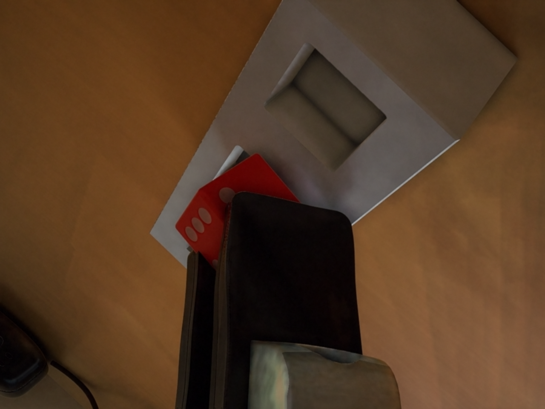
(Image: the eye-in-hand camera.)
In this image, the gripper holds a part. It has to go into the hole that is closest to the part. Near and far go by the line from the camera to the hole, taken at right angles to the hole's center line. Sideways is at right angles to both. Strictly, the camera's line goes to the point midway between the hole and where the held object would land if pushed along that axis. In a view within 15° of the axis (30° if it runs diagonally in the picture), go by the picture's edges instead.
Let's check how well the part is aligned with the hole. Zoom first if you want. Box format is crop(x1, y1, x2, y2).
crop(180, 40, 430, 290)
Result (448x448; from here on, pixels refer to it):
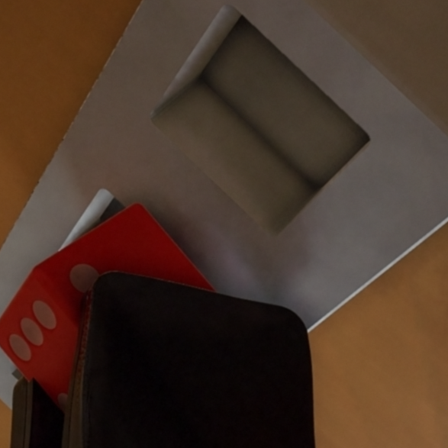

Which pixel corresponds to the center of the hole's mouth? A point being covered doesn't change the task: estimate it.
[129, 276]

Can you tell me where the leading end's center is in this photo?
[158, 288]

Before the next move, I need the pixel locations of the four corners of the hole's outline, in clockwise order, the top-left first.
[102, 185], [217, 295], [154, 358], [52, 260]

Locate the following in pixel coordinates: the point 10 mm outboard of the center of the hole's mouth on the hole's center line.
[74, 330]

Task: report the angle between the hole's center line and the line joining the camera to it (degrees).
53.9°

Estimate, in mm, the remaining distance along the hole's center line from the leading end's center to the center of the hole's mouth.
4 mm

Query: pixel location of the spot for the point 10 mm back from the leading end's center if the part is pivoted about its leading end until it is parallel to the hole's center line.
[100, 346]

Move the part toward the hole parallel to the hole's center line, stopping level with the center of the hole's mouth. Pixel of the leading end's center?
[177, 268]

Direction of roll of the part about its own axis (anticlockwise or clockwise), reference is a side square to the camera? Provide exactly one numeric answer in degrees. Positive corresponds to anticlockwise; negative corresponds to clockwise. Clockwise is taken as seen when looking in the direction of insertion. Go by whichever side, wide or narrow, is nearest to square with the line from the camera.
7.0

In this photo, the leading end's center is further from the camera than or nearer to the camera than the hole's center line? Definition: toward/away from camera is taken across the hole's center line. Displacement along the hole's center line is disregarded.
Nearer

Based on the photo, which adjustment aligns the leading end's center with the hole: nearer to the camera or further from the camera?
Further

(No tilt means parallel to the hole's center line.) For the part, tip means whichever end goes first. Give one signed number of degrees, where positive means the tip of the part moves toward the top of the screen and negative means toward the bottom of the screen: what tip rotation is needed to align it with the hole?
7.2

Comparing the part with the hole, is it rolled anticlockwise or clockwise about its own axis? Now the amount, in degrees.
Clockwise, 0.3°
